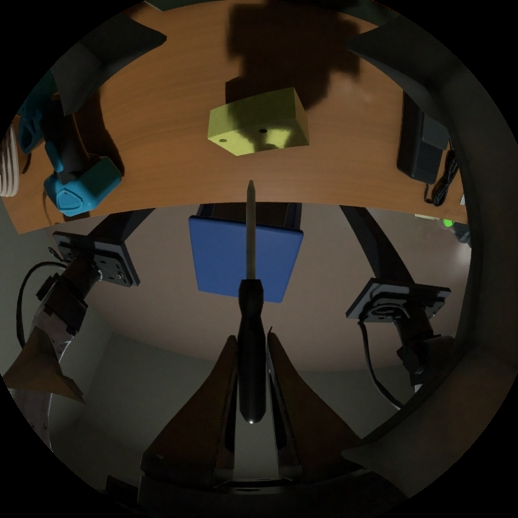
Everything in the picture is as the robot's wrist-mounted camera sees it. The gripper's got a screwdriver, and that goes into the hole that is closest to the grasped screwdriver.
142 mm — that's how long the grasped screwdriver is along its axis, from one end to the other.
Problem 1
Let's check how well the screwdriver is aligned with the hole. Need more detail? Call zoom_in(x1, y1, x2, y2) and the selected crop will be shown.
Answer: zoom_in(170, 110, 320, 260)
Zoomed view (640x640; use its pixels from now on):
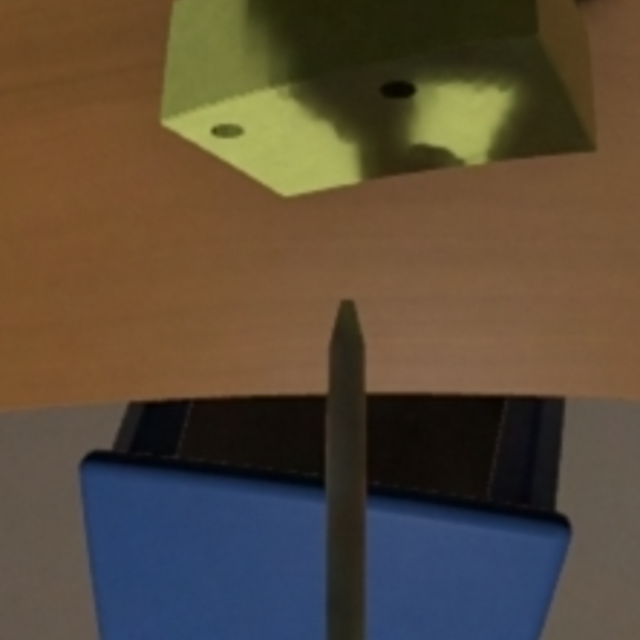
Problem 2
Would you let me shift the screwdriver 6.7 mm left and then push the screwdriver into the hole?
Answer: Not yet. That move goes the wrong way. Swing the screwdriver's tail end 14° away from the camera, pivoting on its leading end. Move the screwdriver 6.7 mm right. Then push it straight in.
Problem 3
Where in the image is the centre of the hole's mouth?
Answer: (398, 90)
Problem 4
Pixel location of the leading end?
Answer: (347, 302)
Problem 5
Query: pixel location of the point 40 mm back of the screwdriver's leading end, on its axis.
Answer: (345, 592)
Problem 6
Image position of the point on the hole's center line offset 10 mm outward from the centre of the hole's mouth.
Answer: (397, 148)
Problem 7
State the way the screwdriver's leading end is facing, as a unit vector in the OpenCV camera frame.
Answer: [-0.01, -0.99, 0.11]
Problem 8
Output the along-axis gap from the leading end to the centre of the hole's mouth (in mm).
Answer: 33.5 mm
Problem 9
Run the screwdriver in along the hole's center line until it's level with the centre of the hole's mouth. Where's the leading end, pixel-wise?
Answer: (351, 90)
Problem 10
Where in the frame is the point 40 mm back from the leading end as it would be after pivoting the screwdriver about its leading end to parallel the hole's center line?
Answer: (344, 595)
